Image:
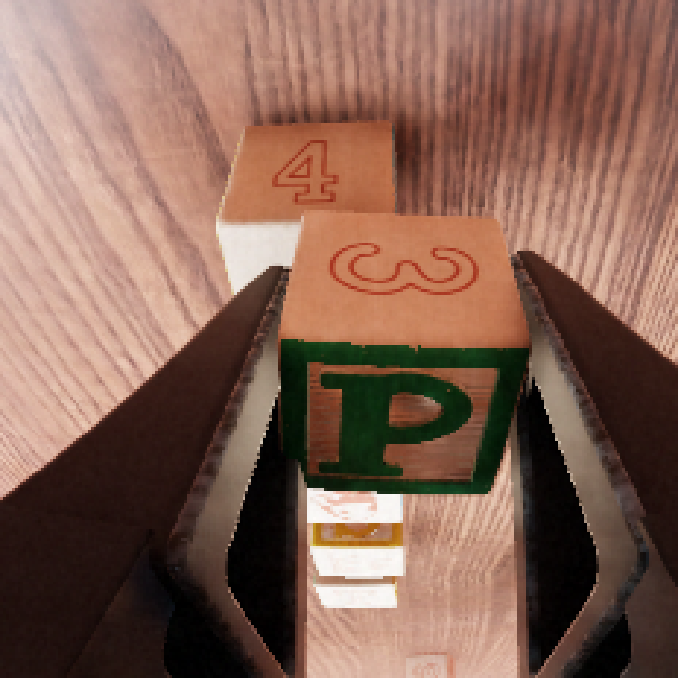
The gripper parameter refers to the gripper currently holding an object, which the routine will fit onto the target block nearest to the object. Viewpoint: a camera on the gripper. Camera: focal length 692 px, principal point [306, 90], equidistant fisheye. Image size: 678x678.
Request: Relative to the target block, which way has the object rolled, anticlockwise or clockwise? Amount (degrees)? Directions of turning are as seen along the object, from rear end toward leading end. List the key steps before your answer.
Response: Across its leading end, its midline runs from [301, 285] to [487, 293]
Matched to the target block, that would run from [302, 292] to [488, 286]
So it's rolled about 5° clockwise
Answer: Clockwise, 5°

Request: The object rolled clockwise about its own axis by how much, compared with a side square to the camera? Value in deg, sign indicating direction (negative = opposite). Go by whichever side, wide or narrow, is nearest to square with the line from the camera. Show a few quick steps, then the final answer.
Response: Across its leading end, its midline runs from [301, 285] to [487, 293]
Square to the camera, that would run from [302, 292] to [488, 287]
So it's rolled about 5° clockwise
Answer: 5

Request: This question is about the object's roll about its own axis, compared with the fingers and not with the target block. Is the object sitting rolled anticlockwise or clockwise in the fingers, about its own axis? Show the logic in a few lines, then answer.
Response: Across its leading end, its midline runs from [301, 285] to [487, 293]
Square in the fingers, that would run from [302, 293] to [488, 285]
So it's rolled about 6° clockwise
Answer: Clockwise

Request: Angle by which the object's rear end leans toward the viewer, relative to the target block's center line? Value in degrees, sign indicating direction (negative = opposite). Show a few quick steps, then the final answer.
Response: Leading end at [395, 290]
20 mm back along its center line: [396, 378]
If it were straight, that would be at [396, 394]
The difference has a component of 14.9 px toward the viewer
At about 3.98 px/mm, that's 14.9 / 3.98 = 3.7 mm
Its rear end leans asin(3.7 / 20) = 11° that way, so its leading end points away from the viewer
Answer: 11

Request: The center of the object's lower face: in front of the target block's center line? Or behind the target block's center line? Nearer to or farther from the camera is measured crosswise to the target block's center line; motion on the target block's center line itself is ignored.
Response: In front

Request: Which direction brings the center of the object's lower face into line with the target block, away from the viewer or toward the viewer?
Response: Away
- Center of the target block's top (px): [312, 287]
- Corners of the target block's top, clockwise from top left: [212, 225], [397, 221], [399, 338], [242, 338]
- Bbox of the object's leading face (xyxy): [301, 206, 500, 360]
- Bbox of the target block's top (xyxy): [212, 221, 399, 338]
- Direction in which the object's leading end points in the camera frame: [0.10, -0.36, 0.93]
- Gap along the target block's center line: 6.7 mm
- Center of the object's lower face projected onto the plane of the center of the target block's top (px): [394, 261]
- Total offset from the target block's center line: 15.6 mm
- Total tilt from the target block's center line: 11°
